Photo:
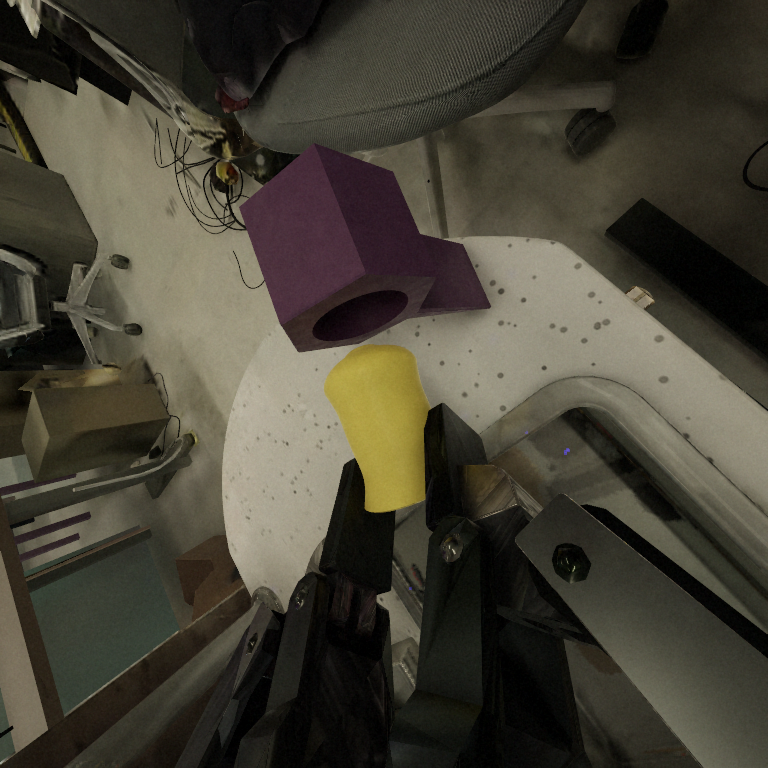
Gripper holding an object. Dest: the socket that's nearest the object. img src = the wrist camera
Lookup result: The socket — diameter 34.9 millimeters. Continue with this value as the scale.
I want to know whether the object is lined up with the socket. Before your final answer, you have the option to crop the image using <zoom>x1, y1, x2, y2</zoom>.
<zoom>220, 300, 500, 580</zoom>
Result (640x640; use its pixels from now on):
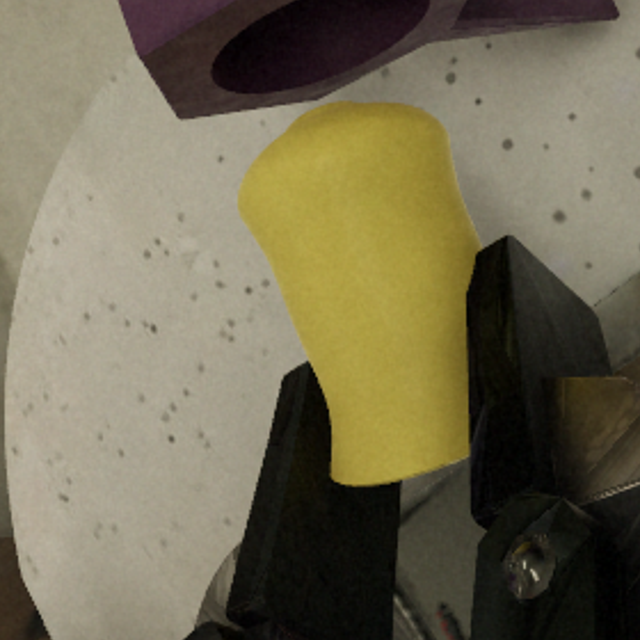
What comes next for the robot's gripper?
Move the object 4 mm right. Then guide it straight in.
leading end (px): [320, 111]
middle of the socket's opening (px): [323, 42]
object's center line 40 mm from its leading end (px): [419, 365]
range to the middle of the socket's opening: 10.3 cm
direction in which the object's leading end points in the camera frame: [-0.37, -0.92, 0.12]
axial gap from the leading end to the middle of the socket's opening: 10 mm
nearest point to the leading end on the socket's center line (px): [346, 101]
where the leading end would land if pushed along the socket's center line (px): [297, 53]
